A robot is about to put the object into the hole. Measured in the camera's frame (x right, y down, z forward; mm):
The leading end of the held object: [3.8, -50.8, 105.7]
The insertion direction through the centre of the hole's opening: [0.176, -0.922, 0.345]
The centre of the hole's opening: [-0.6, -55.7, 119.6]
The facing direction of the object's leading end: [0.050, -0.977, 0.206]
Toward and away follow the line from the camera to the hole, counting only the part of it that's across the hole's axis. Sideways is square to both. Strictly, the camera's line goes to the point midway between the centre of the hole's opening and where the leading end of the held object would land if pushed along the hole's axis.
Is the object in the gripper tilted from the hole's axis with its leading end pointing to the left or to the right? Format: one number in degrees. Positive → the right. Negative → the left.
-8.4

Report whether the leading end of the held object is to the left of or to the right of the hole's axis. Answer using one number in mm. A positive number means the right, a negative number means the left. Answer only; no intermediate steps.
4.1

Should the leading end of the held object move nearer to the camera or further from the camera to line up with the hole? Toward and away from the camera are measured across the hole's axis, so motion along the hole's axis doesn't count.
further

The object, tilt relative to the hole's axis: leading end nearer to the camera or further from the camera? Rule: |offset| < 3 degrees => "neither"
nearer
